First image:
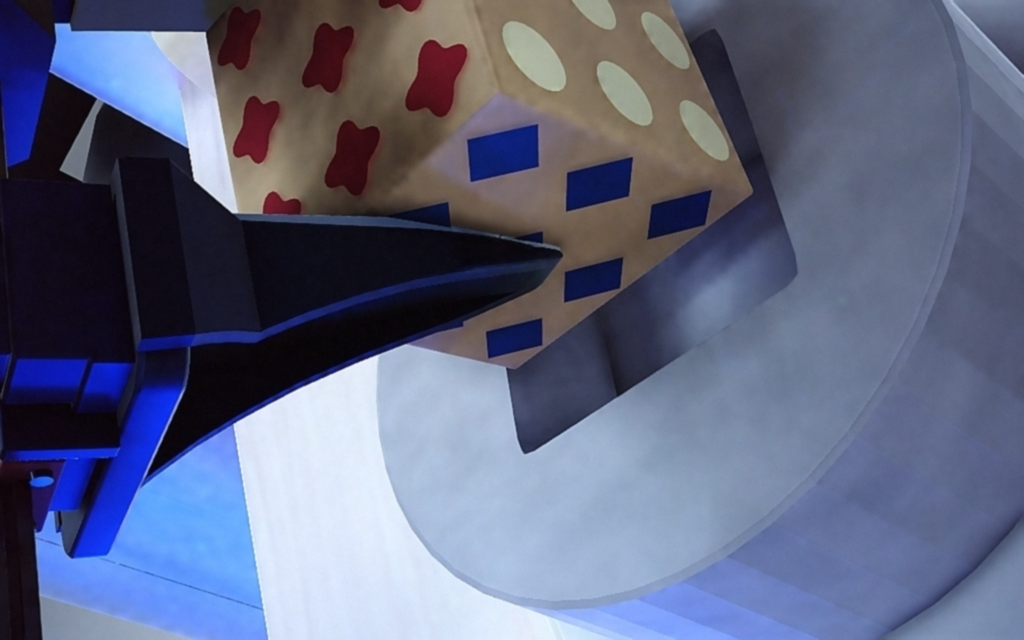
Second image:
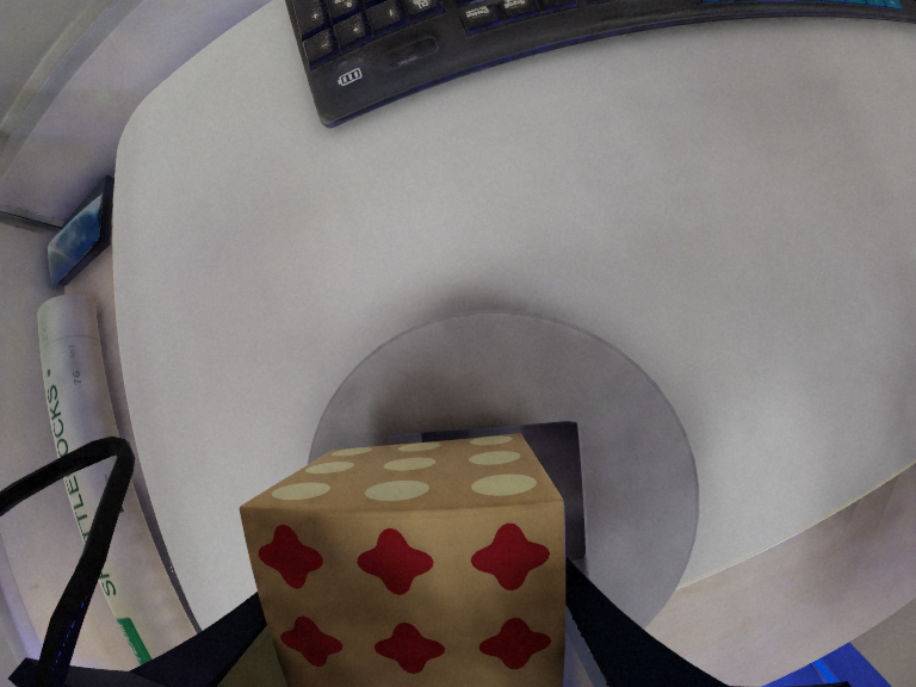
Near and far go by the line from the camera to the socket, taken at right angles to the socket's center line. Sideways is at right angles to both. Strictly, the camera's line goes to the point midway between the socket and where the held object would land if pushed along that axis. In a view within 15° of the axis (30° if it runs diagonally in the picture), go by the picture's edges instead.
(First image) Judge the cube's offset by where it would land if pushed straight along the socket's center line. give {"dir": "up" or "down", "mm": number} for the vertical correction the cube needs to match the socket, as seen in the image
{"dir": "down", "mm": 7.9}
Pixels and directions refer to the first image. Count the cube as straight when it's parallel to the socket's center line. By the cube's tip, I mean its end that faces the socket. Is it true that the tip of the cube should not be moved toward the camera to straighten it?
No
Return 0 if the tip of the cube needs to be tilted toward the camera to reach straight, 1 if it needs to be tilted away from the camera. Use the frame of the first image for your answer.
0
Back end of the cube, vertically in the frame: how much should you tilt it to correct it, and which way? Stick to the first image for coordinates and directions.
9°, up
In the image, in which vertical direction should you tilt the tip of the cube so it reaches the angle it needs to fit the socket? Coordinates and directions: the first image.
Down
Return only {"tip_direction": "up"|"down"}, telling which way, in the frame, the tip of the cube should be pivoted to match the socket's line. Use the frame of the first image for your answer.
{"tip_direction": "down"}
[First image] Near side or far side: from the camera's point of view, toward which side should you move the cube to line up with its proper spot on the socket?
Near side
